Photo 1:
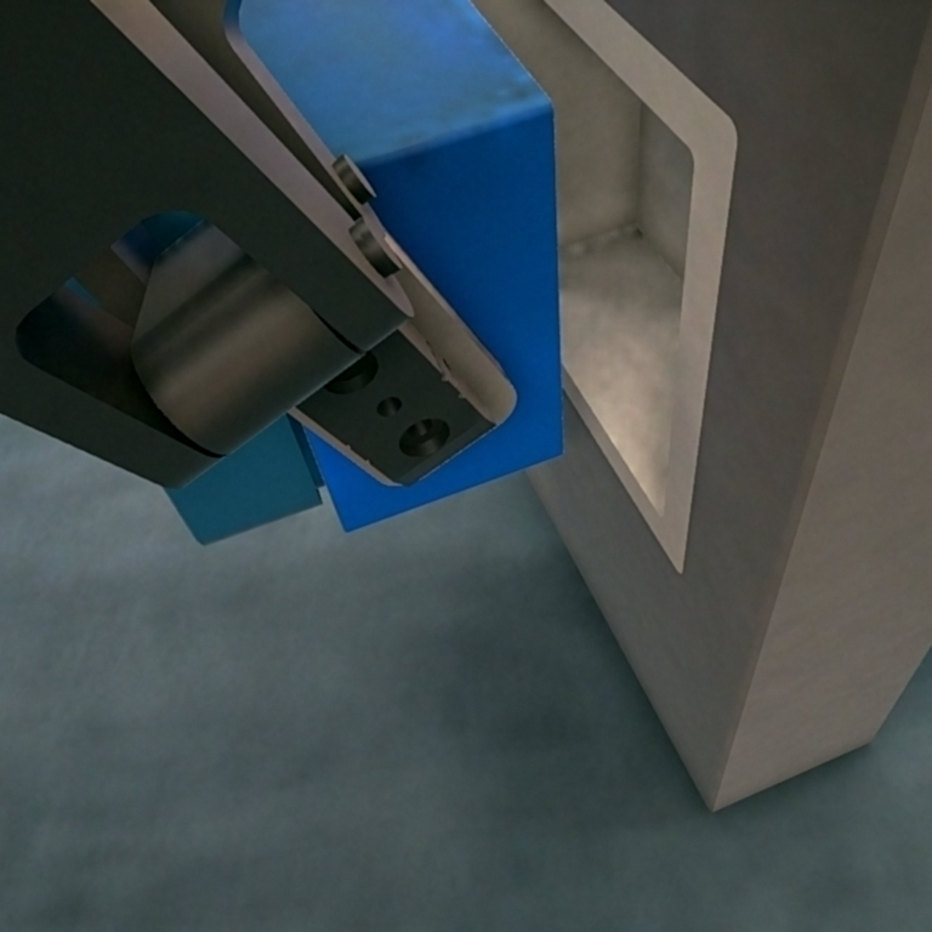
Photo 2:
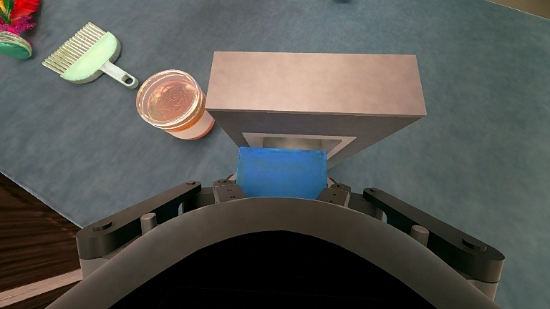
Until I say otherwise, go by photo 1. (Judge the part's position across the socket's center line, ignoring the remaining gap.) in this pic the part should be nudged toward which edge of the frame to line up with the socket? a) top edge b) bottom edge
b
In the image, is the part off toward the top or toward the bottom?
Top
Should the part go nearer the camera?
Yes
